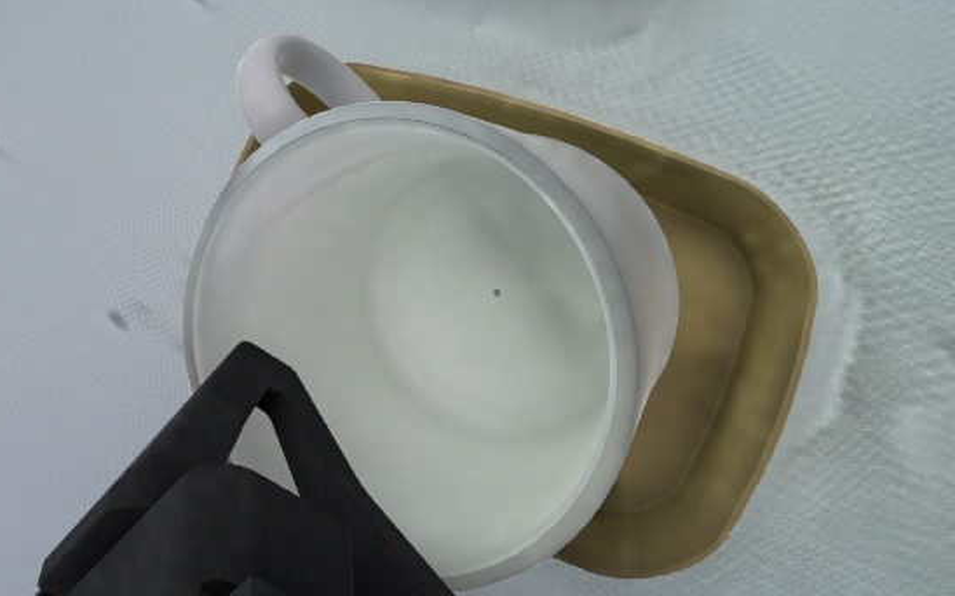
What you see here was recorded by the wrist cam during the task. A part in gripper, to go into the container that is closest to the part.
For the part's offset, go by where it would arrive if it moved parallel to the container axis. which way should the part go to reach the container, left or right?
left
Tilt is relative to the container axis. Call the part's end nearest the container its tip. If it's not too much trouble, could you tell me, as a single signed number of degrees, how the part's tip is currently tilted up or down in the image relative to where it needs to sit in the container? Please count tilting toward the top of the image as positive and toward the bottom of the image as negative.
+8°
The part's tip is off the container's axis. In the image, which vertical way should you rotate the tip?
Down
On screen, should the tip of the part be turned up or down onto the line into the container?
down
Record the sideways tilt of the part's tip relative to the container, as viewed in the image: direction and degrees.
Right, 9°
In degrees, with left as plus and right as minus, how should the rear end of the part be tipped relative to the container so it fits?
-9°
